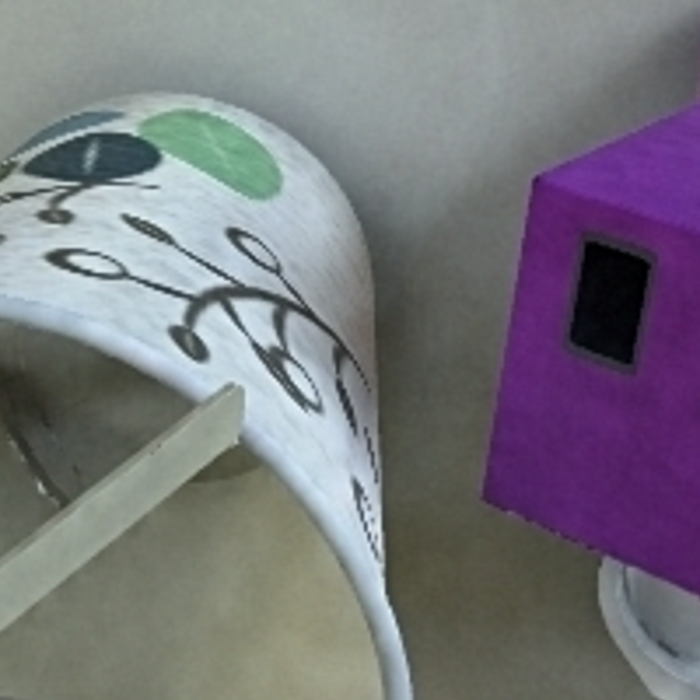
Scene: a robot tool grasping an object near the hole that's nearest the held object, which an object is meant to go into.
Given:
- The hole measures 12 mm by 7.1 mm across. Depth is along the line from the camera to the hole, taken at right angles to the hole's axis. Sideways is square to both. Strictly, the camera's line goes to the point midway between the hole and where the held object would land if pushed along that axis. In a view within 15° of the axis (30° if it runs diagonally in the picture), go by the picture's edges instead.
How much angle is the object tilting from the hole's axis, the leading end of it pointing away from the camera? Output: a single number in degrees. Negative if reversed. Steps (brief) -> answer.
Leading end at [239, 405]
30 mm back along its center line: [70, 539]
If it were straight, that would be at [20, 512]
The difference has a component of 27.8 px towards the camera
At about 7.79 px/mm, that's 27.8 / 7.79 = 3.6 mm
Its tail end leans asin(3.6 / 30) = 7° that way, so its leading end points away from the camera
=> 7
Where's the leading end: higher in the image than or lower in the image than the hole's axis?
Higher
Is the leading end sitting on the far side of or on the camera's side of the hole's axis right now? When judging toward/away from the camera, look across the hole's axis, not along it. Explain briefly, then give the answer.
Leading end at [239, 405], hole at [608, 302]
Gap along the axis ≈ 48.9 mm
Pushed straight in, it lands at [525, 266]
Its miss has a component of 53.7 px away from the camera
Scale that way ≈ 8.17 px/mm
Offset = 53.7 / 8.17 = 6.6 mm
=> Far side
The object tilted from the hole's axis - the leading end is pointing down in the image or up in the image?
Up
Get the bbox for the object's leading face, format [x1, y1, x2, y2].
[231, 376, 247, 435]
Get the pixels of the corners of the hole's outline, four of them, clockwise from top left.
[586, 239], [650, 261], [631, 366], [568, 342]
